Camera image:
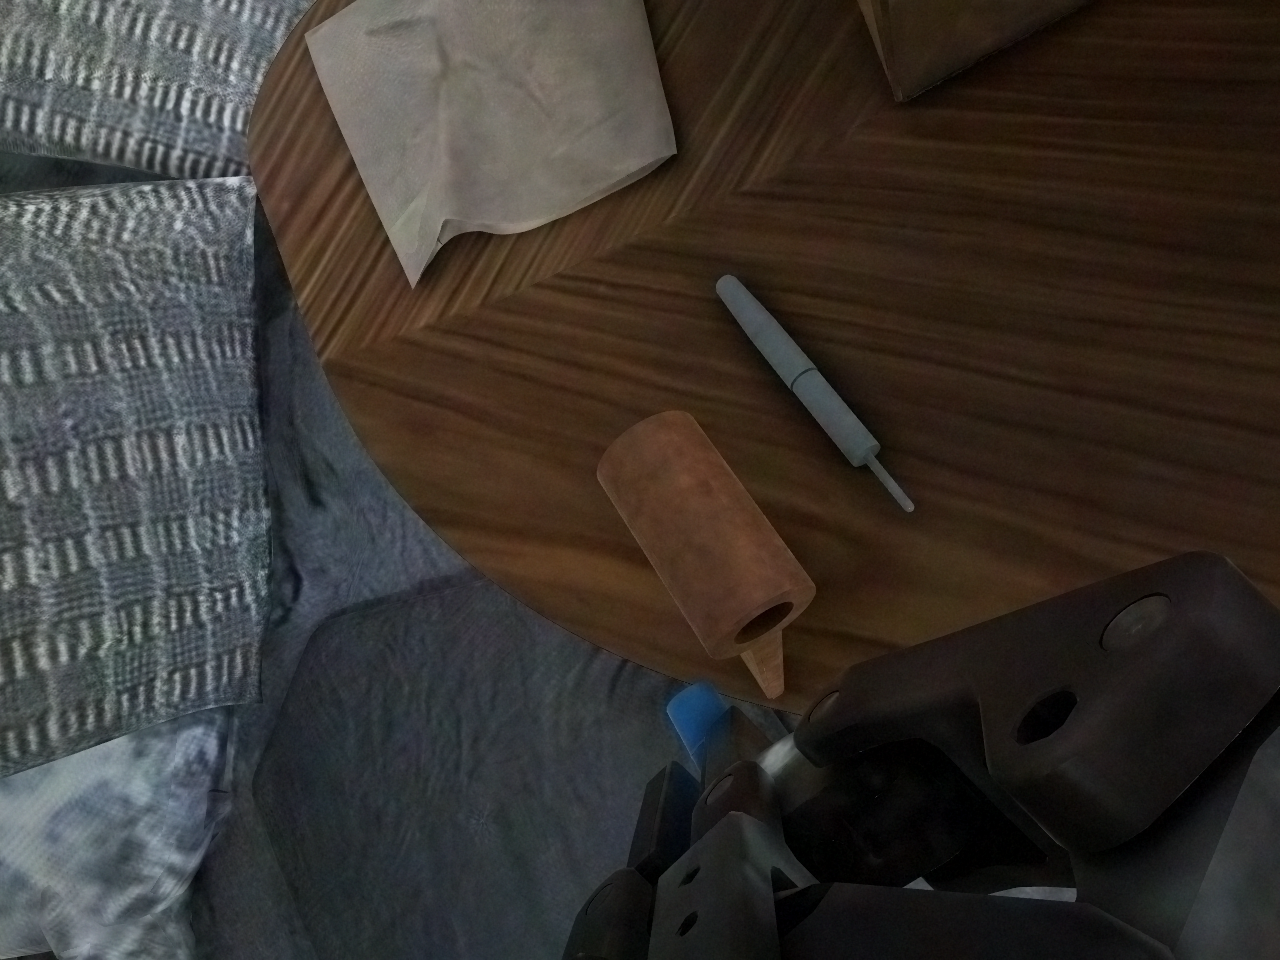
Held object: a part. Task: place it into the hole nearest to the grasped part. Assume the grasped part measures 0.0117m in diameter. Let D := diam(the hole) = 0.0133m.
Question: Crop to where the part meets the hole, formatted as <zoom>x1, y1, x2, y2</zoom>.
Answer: <zoom>490, 520, 850, 880</zoom>
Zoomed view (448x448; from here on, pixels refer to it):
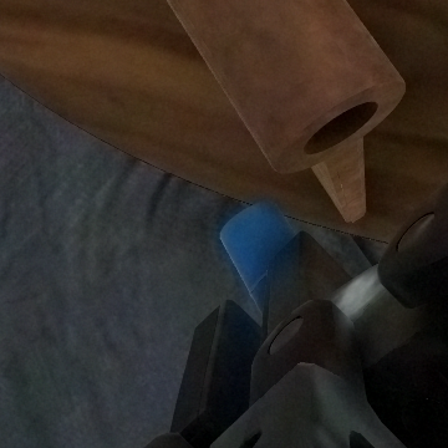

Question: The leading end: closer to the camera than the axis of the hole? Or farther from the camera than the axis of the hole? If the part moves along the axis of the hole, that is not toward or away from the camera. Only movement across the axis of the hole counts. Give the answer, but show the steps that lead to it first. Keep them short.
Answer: Leading end at [247, 220], hole at [340, 128]
Gap along the axis ≈ 2.0 mm
Pushed straight in, it lands at [241, 209]
Its miss has a component of 13.9 px farther from the camera
Scale that way ≈ 1.7 px/mm
Offset = 13.9 / 1.7 = 8.2 mm
Final answer: farther

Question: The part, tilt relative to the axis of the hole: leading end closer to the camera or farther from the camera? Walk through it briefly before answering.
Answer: Leading end at [247, 220]
10 mm back along its center line: [280, 274]
If it were straight, that would be at [281, 276]
The difference has a component of 1.5 px closer to the camera
At about 1.33 px/mm, that's 1.5 / 1.33 = 1.1 mm
Its rear end leans asin(1.1 / 10) = 6° that way, so its leading end points farther from the camera
Final answer: farther

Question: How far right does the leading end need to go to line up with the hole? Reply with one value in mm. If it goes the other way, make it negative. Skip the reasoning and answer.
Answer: 19.6
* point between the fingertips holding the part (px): [301, 329]
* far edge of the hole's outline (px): [345, 139]
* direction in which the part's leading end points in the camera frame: [-0.47, -0.69, 0.55]
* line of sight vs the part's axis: 70°
